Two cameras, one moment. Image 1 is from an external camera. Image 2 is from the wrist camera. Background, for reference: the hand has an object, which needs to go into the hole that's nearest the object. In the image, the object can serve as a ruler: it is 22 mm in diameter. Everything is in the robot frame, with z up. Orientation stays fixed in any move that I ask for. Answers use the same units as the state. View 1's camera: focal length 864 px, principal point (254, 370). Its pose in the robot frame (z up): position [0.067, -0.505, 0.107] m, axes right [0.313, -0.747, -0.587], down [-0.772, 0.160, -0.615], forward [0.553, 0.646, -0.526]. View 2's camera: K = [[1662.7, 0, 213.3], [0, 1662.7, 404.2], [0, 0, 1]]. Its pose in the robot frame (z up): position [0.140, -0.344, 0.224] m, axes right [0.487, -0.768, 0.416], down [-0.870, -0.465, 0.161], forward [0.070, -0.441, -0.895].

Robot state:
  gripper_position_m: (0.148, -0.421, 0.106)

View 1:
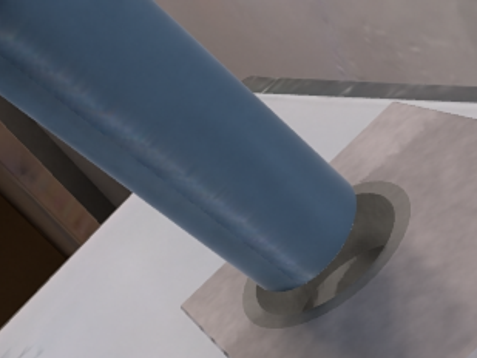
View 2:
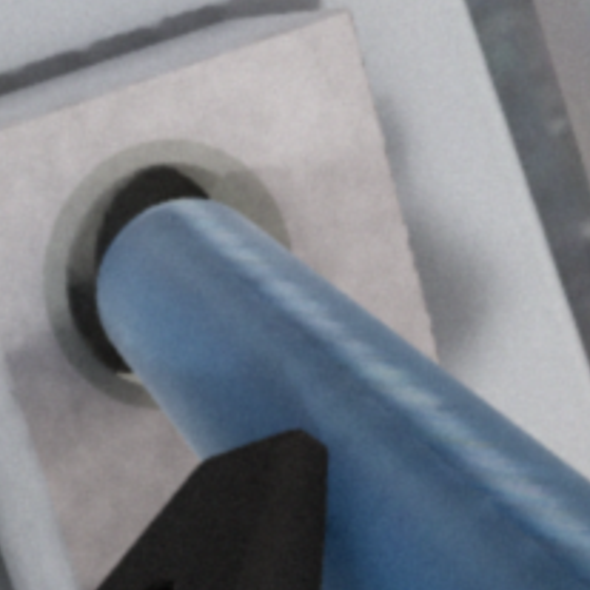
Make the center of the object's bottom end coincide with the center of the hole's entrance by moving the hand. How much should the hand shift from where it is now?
(0.001, 0.000, -0.005)
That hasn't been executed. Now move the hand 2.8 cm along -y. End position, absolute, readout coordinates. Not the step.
(0.148, -0.449, 0.106)
